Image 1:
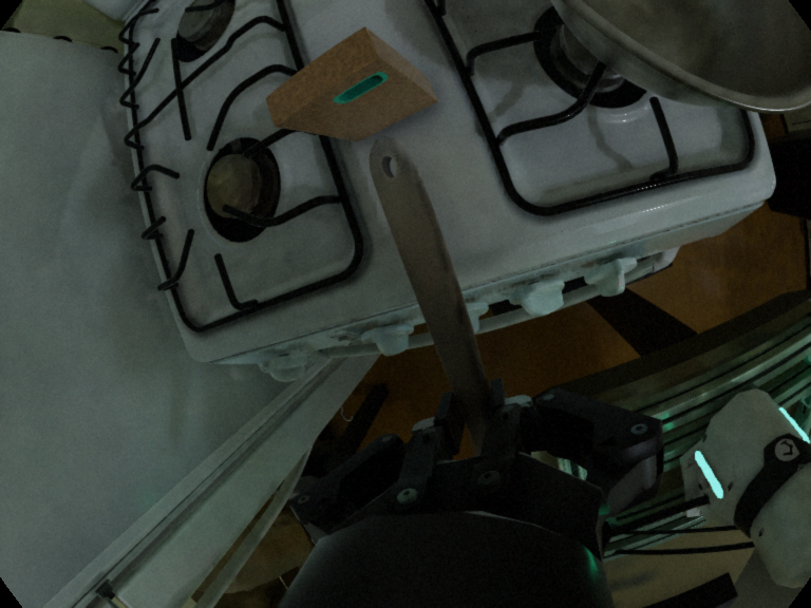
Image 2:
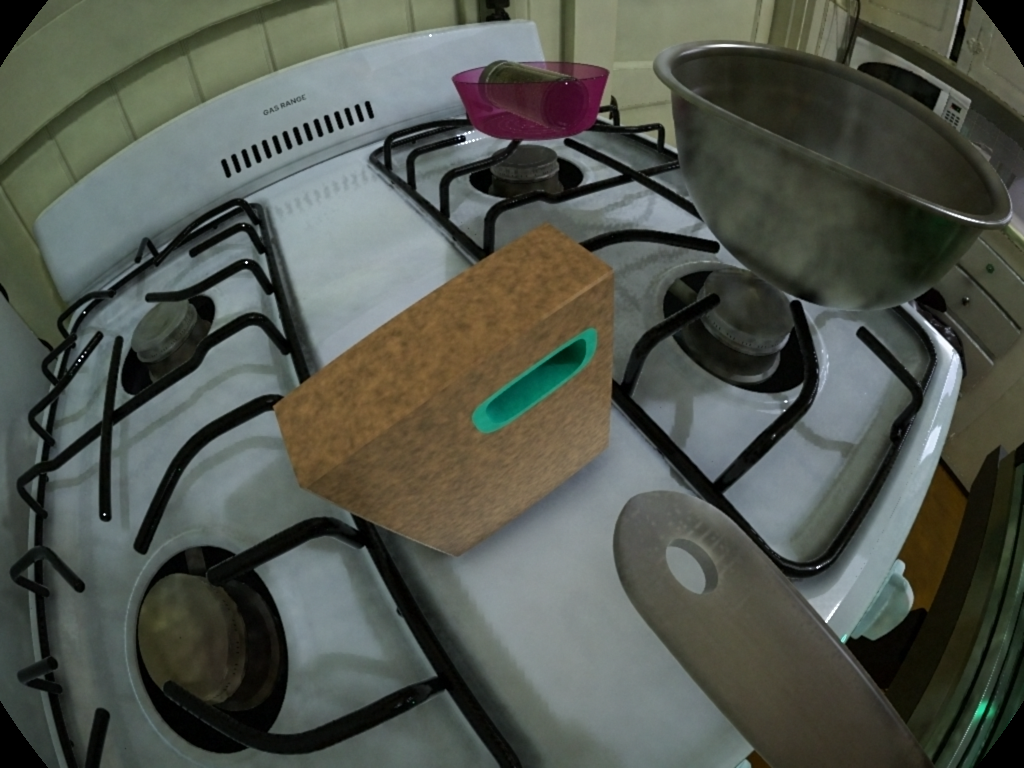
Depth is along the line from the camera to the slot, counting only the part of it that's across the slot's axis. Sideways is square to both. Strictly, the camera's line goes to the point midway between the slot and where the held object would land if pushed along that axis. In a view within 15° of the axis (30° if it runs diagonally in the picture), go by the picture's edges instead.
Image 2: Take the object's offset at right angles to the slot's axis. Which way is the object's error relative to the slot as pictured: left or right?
Left
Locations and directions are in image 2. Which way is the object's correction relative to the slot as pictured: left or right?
Right
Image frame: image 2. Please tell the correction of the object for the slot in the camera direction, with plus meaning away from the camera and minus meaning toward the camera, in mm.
-4 mm
